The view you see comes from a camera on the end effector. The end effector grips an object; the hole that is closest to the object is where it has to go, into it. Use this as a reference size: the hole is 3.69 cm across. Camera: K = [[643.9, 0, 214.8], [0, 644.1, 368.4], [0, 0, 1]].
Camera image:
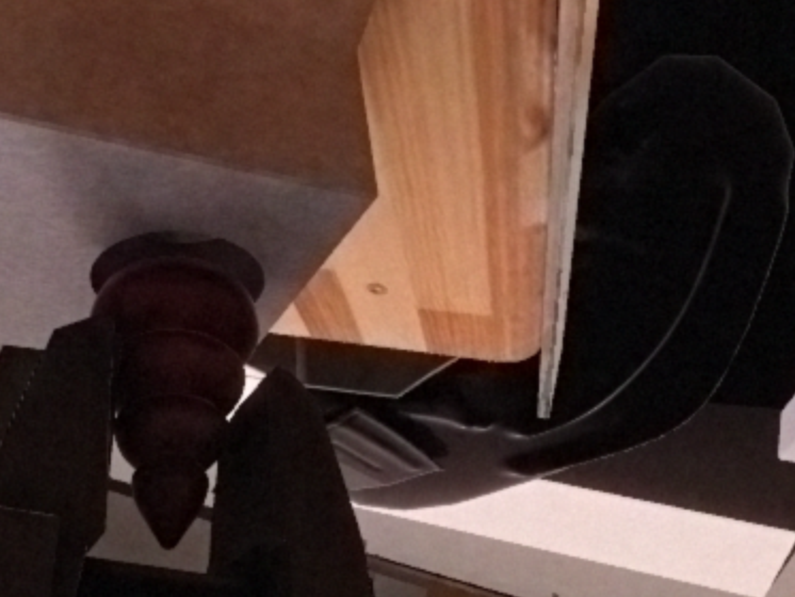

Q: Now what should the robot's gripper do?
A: Tilt the object's back end 9.2 degrees farther from the camera, pivoting on its leading end. Then guide it straight in.
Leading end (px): (175, 302)
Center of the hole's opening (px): (178, 284)
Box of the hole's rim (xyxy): [90, 230, 264, 326]
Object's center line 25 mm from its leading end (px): (172, 404)
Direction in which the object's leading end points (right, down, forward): [-0.01, -0.82, 0.57]
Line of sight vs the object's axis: 49.6 degrees
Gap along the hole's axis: 0.5 cm
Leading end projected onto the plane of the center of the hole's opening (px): (176, 284)
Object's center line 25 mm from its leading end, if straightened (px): (173, 414)
